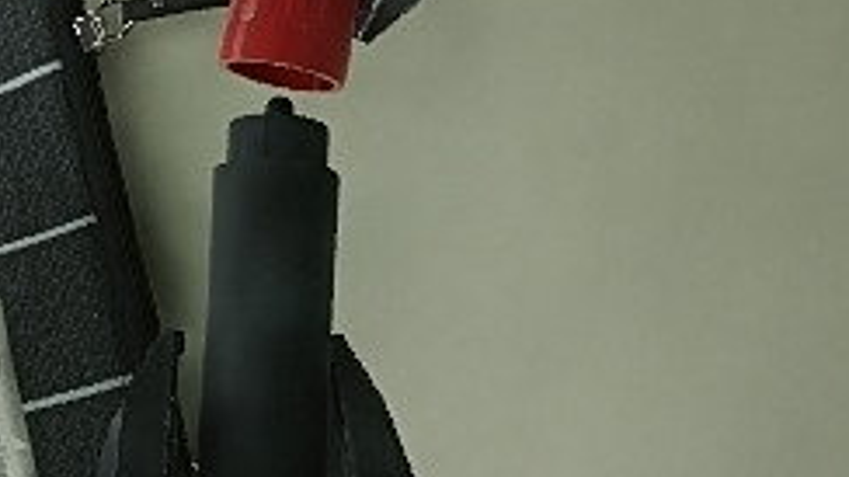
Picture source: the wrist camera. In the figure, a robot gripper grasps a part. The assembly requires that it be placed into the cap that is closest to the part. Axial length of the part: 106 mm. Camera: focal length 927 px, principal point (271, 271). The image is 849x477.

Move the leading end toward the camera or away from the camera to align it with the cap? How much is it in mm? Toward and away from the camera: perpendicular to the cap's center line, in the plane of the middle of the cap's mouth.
Can't tell exactly from this view: somewhere between 10.0 mm toward and 2.0 mm away. I'd look again from closer, or from another side.
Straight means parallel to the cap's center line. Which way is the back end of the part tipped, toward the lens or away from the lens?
Toward the lens
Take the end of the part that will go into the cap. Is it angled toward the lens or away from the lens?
Away from the lens
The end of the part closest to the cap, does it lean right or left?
It leans left.
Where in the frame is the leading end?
(280, 96)
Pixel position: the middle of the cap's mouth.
(280, 76)
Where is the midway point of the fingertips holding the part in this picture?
(264, 331)
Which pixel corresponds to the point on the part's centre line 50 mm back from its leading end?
(263, 432)
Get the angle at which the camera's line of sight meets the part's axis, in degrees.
71°
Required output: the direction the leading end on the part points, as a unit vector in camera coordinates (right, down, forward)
[0.05, -0.99, 0.14]
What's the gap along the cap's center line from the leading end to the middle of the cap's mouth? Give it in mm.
2.8 mm
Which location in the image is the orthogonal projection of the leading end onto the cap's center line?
(277, 95)
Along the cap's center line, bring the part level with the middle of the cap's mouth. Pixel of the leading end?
(284, 77)
